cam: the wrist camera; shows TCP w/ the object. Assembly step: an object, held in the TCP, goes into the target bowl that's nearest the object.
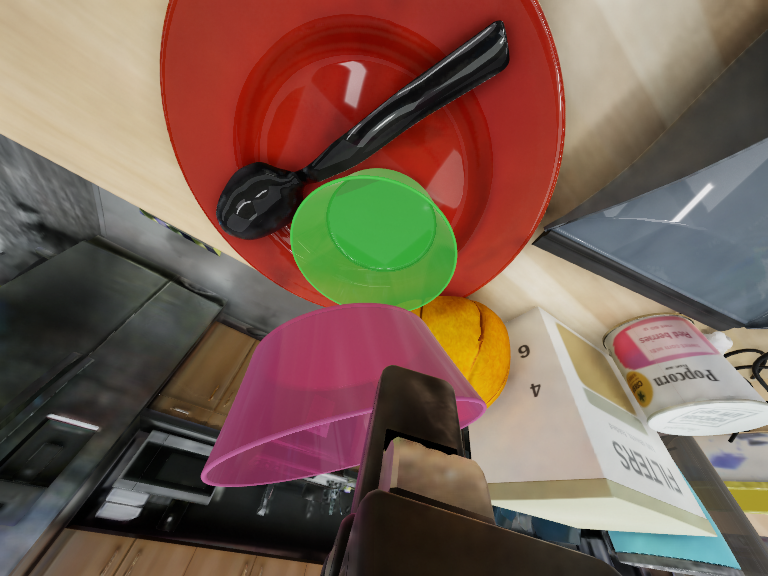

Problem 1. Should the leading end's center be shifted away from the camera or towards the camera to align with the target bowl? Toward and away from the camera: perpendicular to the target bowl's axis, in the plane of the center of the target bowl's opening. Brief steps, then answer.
Leading end at (346, 352), target bowl at (371, 260)
Gap along the axis ≈ 66.8 mm
Pushed straight in, it lands at (367, 275)
Its miss has a component of 15.3 px away from the camera
Scale that way ≈ 1.0 px/mm
Offset = 15.3 / 1.0 = 15.3 mm
So: Towards
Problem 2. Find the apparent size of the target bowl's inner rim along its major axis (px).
164 px
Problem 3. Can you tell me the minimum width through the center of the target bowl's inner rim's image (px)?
129 px
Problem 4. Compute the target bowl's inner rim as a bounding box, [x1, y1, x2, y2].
[292, 178, 453, 312]
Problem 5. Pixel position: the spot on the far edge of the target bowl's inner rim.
(358, 309)
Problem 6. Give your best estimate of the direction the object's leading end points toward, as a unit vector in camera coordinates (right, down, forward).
[-0.22, -0.75, 0.63]
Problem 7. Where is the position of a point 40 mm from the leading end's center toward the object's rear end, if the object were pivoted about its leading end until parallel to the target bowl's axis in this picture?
(326, 428)
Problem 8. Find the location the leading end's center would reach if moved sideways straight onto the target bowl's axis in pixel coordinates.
(351, 338)
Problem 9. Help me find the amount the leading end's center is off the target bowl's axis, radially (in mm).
15.2 mm
